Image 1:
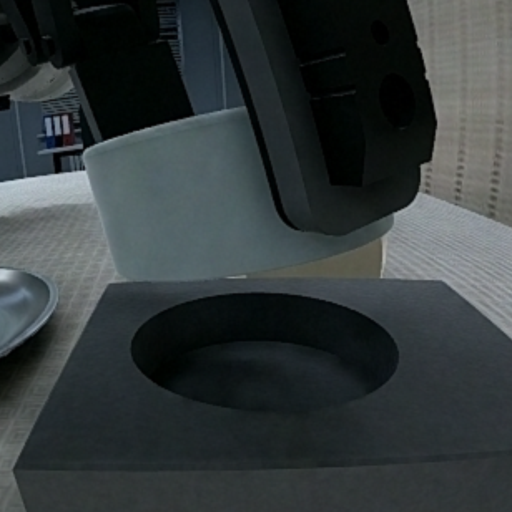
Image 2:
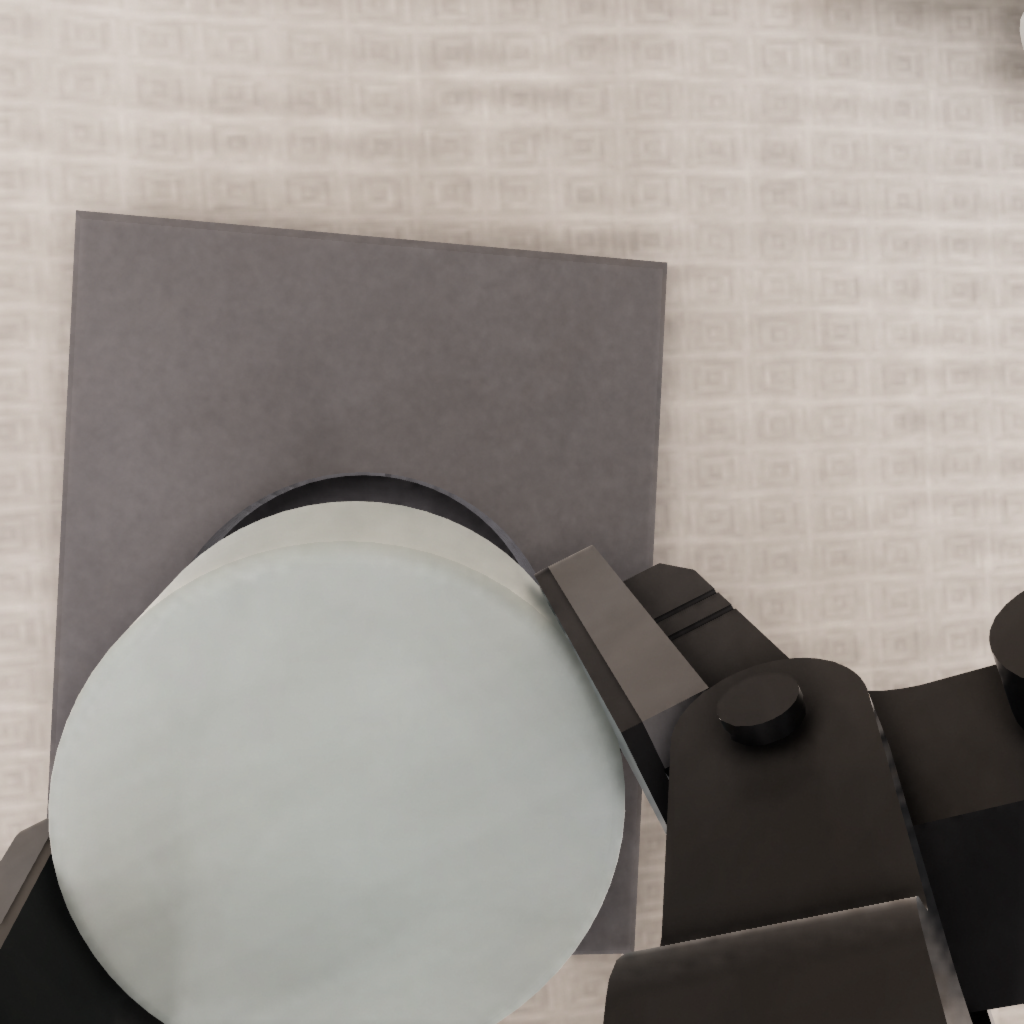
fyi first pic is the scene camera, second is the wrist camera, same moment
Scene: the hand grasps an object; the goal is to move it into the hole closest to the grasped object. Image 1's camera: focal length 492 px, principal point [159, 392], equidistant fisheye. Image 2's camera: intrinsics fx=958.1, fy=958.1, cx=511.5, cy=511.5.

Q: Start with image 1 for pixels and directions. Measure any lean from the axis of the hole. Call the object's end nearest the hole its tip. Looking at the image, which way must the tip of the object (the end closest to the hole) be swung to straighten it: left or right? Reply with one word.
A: left
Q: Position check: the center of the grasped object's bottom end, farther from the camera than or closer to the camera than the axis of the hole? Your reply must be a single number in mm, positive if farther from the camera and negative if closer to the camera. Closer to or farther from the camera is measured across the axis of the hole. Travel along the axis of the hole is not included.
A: 0.1
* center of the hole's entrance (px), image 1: [265, 337]
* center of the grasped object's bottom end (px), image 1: [252, 234]
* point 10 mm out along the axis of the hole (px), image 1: [266, 290]
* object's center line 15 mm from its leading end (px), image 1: [235, 154]
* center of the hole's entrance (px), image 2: [363, 672]
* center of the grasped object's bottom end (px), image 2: [357, 726]
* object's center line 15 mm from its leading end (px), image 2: [350, 788]
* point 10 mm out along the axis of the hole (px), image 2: [362, 686]
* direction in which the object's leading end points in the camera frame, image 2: [-0.11, -0.18, 0.98]
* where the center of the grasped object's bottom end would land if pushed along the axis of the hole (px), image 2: [359, 691]
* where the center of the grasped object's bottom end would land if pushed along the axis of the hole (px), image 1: [252, 336]
